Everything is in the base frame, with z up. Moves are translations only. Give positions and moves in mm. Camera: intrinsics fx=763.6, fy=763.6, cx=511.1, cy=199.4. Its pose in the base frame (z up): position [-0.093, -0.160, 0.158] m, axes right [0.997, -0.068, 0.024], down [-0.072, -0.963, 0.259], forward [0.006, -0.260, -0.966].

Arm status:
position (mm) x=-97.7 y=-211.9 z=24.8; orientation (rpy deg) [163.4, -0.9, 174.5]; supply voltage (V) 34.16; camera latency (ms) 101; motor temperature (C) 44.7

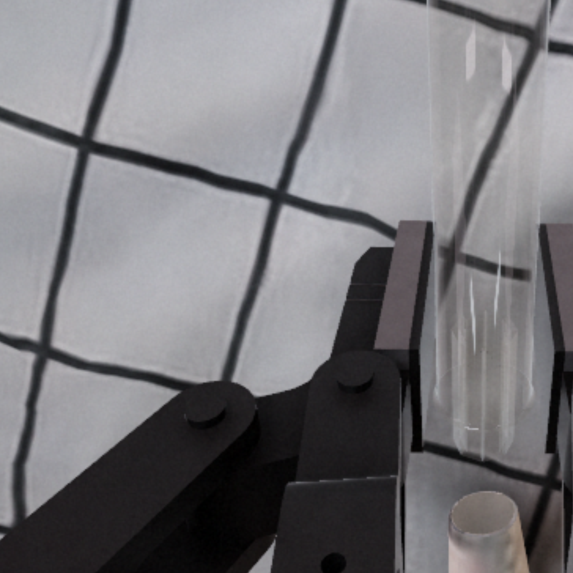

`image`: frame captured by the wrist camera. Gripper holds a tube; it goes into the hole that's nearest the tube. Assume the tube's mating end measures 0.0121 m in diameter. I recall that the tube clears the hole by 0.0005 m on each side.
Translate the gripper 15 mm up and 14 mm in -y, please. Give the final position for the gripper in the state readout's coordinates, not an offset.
x=-97.7 y=-225.9 z=39.8
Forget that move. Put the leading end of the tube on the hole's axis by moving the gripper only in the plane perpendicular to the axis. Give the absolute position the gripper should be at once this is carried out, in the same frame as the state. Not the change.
x=-98.8 y=-212.0 z=30.5
